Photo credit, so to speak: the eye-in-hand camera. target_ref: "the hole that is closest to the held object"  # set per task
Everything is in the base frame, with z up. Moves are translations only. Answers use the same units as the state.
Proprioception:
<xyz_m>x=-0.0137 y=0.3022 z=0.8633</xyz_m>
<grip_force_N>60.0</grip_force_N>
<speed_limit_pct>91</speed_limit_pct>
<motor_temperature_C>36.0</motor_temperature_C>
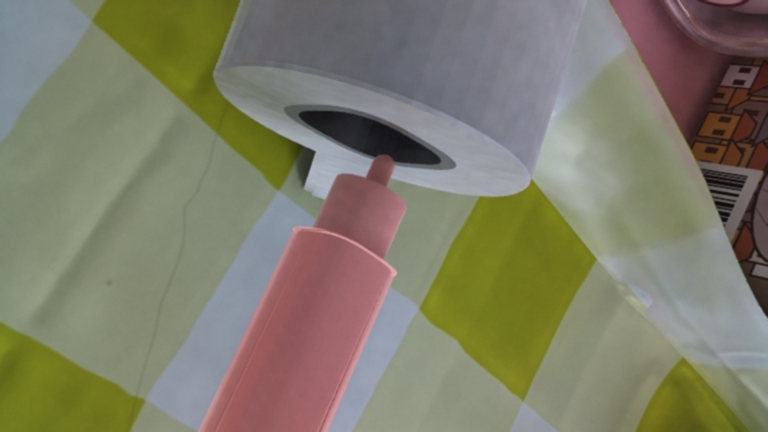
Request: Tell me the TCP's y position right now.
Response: 0.3022
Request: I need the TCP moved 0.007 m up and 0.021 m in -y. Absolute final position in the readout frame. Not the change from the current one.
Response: x=-0.0137 y=0.2812 z=0.8703
